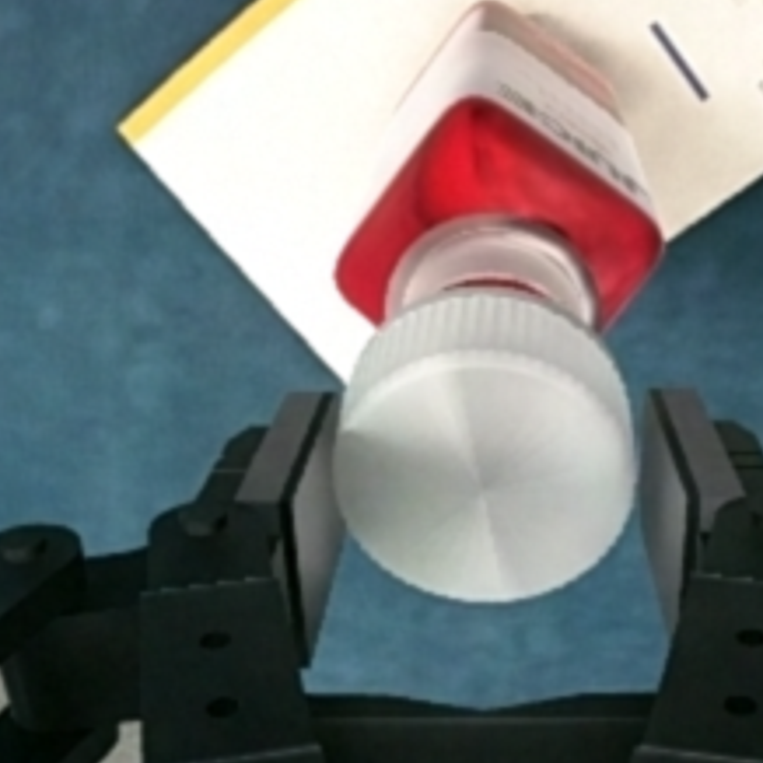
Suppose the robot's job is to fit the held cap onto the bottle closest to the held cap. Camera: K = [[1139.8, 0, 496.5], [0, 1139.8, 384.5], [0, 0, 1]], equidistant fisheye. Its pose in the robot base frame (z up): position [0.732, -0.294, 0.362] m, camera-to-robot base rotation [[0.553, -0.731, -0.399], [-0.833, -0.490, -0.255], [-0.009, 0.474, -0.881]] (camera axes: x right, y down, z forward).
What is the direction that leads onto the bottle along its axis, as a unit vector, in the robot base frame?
[0.00, 0.00, -1.00]
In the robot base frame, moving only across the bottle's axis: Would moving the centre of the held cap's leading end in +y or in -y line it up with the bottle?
-y
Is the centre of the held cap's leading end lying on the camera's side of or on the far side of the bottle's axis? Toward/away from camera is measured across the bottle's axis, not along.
camera's side
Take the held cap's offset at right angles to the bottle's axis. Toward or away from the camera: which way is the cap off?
Toward the camera
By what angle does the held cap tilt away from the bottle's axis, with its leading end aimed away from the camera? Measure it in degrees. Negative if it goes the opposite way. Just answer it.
-2
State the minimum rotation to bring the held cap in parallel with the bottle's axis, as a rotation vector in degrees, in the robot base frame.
[-1, 1, 0]
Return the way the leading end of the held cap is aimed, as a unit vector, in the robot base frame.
[0.03, 0.02, -1.00]
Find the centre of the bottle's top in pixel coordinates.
(491, 364)
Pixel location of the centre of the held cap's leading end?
(486, 414)
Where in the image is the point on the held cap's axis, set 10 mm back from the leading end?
(485, 452)
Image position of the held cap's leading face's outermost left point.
(344, 409)
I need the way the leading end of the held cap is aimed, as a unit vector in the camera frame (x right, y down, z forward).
[0.01, -0.50, 0.87]
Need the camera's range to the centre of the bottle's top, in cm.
19.6 cm
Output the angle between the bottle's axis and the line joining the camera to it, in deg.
27
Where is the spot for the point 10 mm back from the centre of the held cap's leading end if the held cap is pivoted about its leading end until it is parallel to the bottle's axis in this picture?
(485, 450)
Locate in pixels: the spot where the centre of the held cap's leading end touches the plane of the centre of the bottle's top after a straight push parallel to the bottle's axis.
(490, 319)
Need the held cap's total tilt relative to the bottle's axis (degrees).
2
